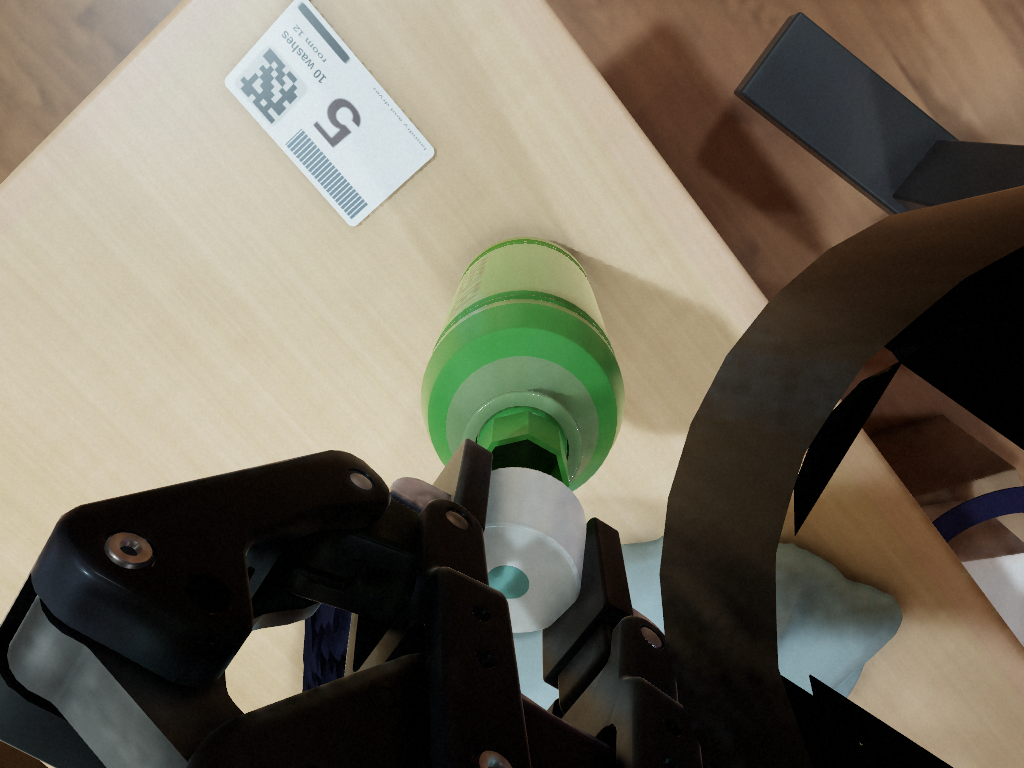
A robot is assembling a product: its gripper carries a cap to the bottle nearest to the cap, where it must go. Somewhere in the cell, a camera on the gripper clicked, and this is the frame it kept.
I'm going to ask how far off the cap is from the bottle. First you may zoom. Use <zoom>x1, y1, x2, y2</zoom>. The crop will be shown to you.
<zoom>410, 390, 630, 610</zoom>
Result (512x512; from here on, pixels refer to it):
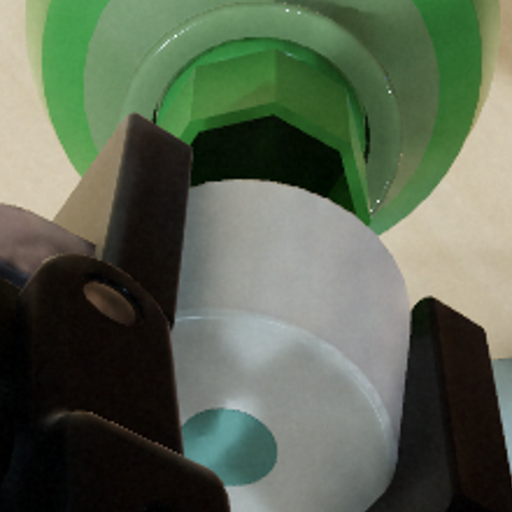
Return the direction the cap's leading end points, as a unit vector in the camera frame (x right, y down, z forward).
[0.14, -0.49, 0.86]
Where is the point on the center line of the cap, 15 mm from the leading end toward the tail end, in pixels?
(236,404)
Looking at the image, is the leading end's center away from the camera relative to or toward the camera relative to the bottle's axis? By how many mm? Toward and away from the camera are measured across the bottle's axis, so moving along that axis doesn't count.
0 mm
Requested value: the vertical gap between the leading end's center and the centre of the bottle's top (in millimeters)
23
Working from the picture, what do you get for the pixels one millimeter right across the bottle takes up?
9.2
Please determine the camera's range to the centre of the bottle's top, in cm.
21.4 cm
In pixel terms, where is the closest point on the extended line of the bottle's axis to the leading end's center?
(256,304)
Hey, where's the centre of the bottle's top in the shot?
(258,206)
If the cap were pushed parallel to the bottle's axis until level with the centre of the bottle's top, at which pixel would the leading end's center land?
(260,204)
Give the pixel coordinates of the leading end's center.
(258,301)
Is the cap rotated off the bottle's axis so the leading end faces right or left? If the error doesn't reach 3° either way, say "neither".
Right
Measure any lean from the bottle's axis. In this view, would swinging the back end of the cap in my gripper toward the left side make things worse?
Yes
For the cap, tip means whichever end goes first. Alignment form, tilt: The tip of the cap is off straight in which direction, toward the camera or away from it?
The tip is off straight by 11.4° toward the camera.
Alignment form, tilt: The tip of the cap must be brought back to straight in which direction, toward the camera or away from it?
The tip must be brought back 11.4° away from the camera.
